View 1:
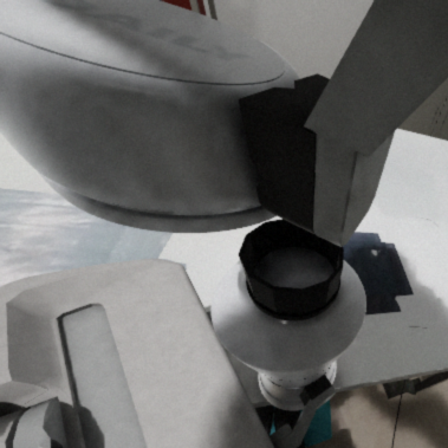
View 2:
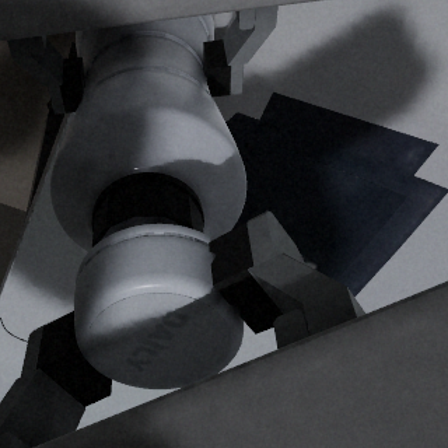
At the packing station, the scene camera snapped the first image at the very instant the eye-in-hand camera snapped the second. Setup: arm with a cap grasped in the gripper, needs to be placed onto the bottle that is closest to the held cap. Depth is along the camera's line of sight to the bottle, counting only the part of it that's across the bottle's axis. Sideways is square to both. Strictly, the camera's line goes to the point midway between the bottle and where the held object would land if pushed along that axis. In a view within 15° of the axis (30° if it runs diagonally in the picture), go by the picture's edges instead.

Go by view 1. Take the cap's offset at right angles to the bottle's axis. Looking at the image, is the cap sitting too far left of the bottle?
Yes
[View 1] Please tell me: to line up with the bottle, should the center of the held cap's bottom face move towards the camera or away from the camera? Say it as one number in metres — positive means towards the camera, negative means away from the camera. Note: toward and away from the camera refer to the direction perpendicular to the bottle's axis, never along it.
-0.0024
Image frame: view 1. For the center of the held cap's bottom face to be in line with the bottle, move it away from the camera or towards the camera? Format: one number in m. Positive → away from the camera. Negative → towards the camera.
0.0024
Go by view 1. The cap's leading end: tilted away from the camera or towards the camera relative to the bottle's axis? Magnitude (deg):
0°
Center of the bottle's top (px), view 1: (295, 251)
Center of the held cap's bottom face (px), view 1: (203, 165)
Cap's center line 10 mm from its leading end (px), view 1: (183, 106)
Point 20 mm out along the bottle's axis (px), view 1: (294, 202)
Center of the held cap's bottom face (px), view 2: (156, 285)
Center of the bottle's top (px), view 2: (147, 256)
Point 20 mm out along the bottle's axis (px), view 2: (148, 304)
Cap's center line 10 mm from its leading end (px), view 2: (157, 314)
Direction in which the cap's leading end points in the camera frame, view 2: [0.07, -0.66, 0.75]
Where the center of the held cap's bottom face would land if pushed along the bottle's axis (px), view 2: (154, 209)
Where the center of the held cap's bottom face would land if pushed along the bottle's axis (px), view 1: (237, 262)
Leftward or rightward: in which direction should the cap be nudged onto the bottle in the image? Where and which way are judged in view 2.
Leftward
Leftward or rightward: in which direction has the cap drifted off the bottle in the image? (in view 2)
Rightward
